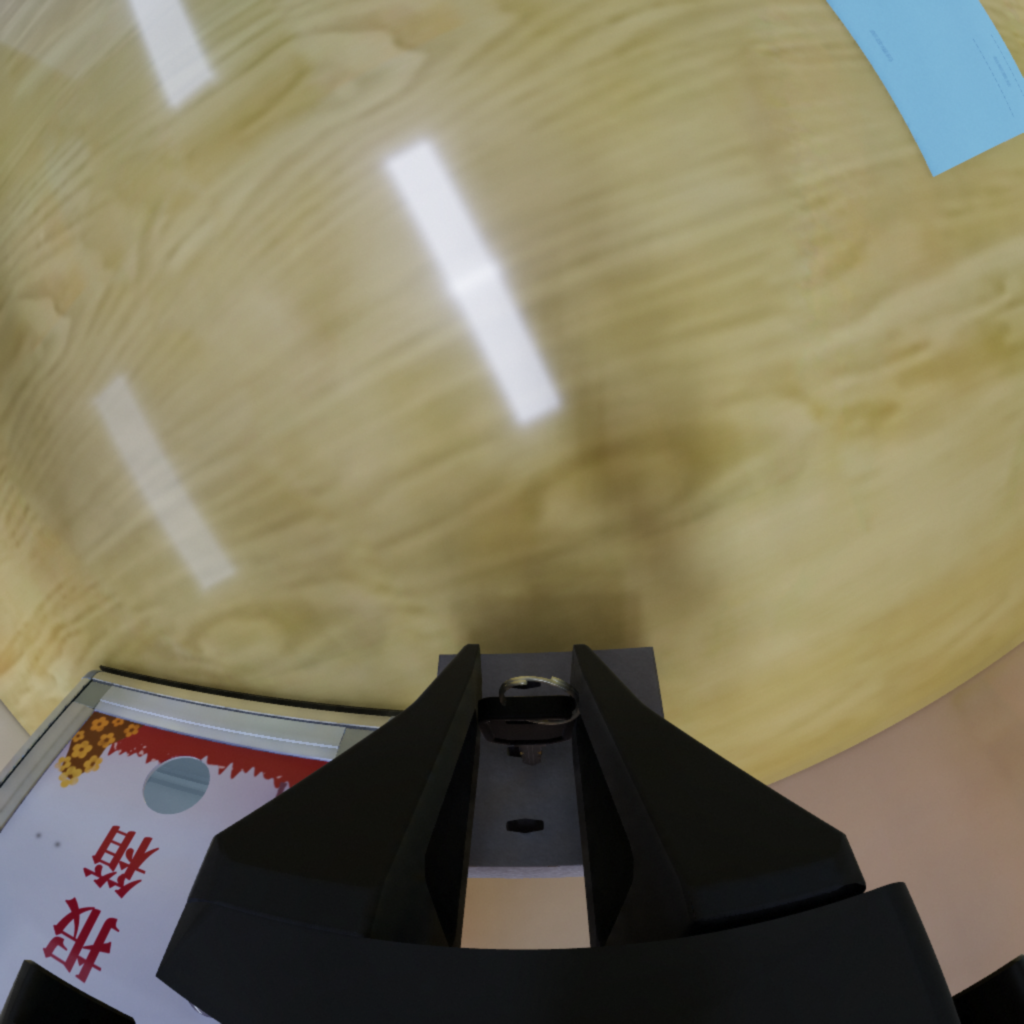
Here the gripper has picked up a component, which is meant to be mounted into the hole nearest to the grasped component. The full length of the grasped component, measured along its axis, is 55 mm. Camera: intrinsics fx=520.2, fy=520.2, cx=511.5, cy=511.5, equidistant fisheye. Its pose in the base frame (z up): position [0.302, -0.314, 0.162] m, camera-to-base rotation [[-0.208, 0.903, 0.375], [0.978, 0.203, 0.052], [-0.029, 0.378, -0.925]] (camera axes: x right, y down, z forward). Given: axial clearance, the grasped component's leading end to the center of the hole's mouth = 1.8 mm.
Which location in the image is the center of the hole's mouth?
(524, 751)

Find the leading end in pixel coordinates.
(532, 763)

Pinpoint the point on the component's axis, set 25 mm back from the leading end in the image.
(528, 735)

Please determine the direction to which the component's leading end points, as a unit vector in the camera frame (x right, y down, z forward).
[0.06, 0.69, 0.72]

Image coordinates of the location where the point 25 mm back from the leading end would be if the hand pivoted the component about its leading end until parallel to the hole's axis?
(528, 732)

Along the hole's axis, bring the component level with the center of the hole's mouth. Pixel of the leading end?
(532, 765)

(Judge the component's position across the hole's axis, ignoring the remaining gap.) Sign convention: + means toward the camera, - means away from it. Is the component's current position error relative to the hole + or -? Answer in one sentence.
The error is +.

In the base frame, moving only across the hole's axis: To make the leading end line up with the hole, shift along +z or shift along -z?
-z

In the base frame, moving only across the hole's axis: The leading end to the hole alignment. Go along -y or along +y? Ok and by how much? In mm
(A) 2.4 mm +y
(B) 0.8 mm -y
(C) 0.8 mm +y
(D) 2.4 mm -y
D

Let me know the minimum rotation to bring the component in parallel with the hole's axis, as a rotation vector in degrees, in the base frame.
[1, -2, 0]

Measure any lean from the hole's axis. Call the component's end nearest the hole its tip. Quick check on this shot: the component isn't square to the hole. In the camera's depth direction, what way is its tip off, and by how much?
Away from the camera, 2°

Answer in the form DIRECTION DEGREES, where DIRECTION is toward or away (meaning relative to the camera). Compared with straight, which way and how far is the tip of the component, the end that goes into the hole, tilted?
away 2

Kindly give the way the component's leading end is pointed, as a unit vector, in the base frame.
[0.88, 0.24, -0.41]

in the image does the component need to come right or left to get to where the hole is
left

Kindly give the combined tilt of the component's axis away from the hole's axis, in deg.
2
